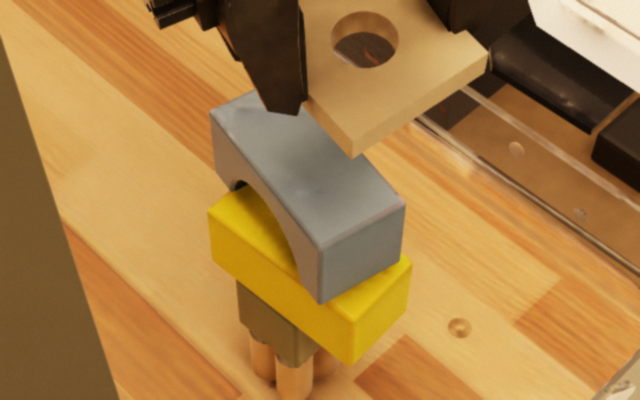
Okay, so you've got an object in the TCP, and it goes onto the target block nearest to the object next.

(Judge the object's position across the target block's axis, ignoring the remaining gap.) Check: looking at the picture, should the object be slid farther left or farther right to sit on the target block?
Farther left

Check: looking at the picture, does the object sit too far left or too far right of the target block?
Too far right

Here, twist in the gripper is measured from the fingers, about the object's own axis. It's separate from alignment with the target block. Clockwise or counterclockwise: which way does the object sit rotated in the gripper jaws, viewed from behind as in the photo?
Counterclockwise

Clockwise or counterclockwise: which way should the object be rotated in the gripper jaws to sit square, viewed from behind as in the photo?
Clockwise

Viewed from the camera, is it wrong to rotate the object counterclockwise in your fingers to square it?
Yes

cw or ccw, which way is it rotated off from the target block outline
ccw

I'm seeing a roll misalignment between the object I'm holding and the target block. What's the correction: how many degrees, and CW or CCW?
4.4° CW

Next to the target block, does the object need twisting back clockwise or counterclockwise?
clockwise

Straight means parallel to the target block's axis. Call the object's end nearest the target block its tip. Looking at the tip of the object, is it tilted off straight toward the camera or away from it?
Away

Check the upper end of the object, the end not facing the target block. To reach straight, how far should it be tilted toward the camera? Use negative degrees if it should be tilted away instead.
-10.8°
